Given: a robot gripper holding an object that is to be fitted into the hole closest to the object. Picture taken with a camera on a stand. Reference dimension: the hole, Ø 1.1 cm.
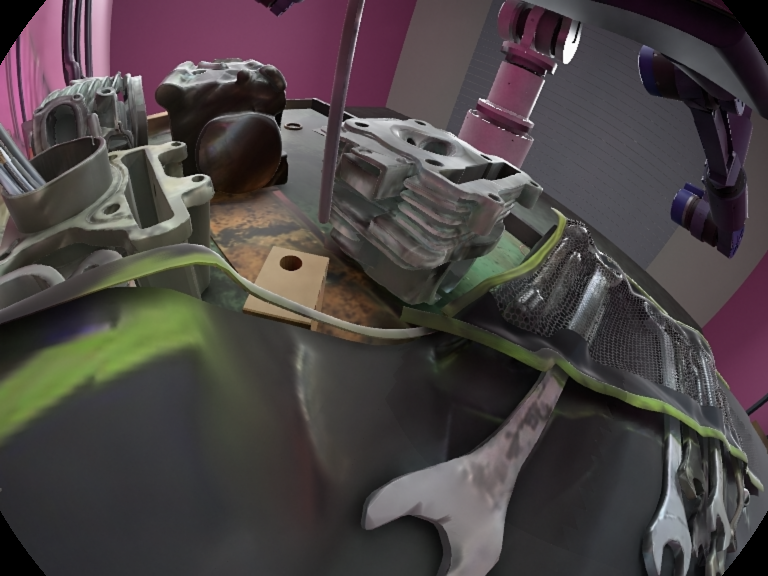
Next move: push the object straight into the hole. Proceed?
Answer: No. Tilt the object's top 3° right and 5° farther from the camera, pivoting on its bottom. Shift the object 12.8 mm left and 4.6 mm closer to the camera. Then guide it straight in.
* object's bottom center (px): (323, 220)
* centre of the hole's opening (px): (290, 262)
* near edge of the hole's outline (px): (289, 270)
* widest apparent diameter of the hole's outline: 23 px
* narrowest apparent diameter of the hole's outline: 15 px
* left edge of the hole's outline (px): (279, 261)
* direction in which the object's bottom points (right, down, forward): [-0.20, 0.63, 0.75]
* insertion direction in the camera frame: [-0.25, 0.69, 0.68]
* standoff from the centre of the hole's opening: 22.7 mm
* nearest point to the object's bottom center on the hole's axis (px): (293, 223)
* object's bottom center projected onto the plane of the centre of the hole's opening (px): (317, 259)
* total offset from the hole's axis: 13.6 mm
